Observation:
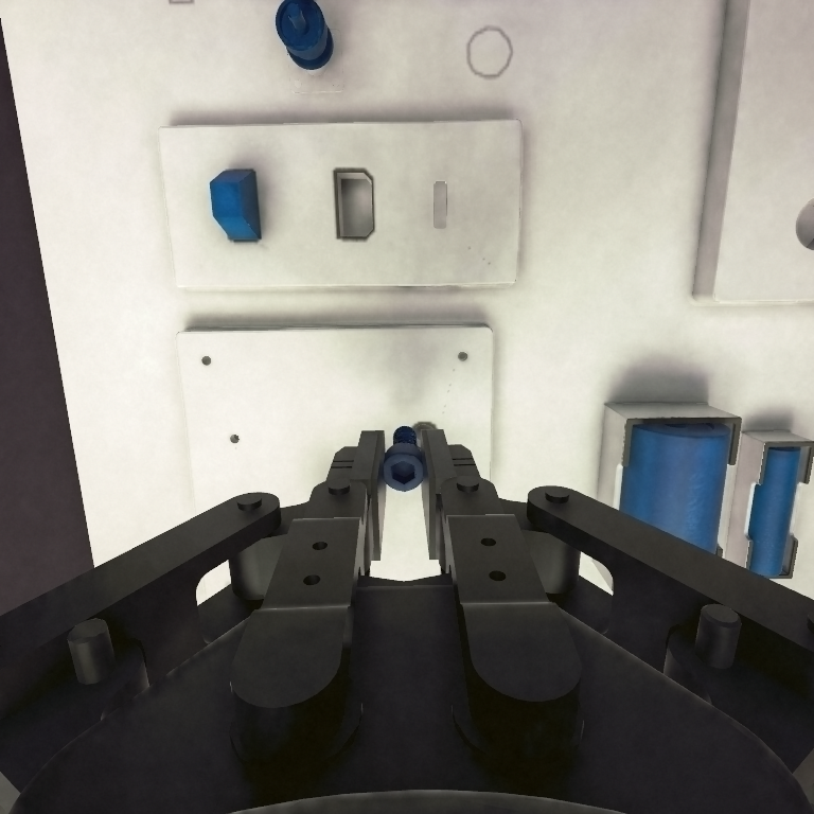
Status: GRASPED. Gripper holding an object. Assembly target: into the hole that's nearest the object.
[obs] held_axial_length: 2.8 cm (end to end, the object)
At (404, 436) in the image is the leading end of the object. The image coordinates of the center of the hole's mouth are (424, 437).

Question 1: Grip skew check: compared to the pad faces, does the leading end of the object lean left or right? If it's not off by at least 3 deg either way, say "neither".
neither

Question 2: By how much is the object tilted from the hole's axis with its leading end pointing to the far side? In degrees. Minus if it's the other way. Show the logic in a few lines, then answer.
If it were straight, the object would be seen about 17° from end-on
It's seen about 22° from end-on
Its tail end leans 22 - 17 = 5° to the far side, so its leading end points to the near side
Answer: -5

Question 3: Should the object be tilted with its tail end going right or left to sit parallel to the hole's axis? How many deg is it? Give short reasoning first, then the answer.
Leading end at (404, 436)
20 mm back along its center line: (403, 460)
If it were straight, that would be at (403, 455)
The difference has a component of 0.2 px left
At about 3.29 px/mm, that's 0.2 / 3.29 = 0.1 mm
Its tail end leans asin(0.1 / 20) = 0° that way
Answer: 0 deg

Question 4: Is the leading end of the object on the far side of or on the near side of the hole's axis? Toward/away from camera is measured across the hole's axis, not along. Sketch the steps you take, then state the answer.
Leading end at (404, 436), hole at (424, 437)
Gap along the axis ≈ 11.4 mm
Pushed straight in, it lands at (405, 427)
Its miss has a component of 10.5 px to the near side
Scale that way ≈ 2.65 px/mm
Offset = 10.5 / 2.65 = 4.0 mm
Answer: Near side

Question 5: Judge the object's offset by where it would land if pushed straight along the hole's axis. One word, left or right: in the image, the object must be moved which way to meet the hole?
right

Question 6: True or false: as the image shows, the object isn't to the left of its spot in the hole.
False

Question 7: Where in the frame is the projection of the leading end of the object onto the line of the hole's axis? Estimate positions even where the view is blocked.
(425, 446)
